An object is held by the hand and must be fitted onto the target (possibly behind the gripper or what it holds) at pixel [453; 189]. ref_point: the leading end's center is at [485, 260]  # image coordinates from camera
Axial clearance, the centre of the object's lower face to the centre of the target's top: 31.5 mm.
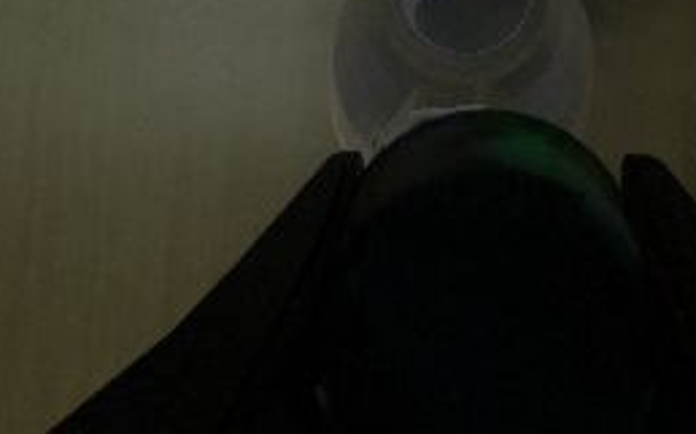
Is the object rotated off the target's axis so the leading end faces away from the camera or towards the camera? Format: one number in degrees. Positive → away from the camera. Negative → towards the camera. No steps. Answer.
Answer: 1
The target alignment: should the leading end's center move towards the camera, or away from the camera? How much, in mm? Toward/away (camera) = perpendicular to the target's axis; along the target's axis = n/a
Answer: away, 3.7 mm
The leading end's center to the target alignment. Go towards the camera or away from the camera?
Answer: away
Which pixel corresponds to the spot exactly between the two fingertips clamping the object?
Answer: [487, 204]
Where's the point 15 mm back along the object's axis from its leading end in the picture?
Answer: [486, 333]
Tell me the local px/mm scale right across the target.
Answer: 7.2
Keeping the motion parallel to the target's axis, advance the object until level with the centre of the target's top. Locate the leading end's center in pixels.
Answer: [482, 163]
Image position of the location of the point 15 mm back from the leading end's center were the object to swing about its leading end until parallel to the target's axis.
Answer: [488, 334]
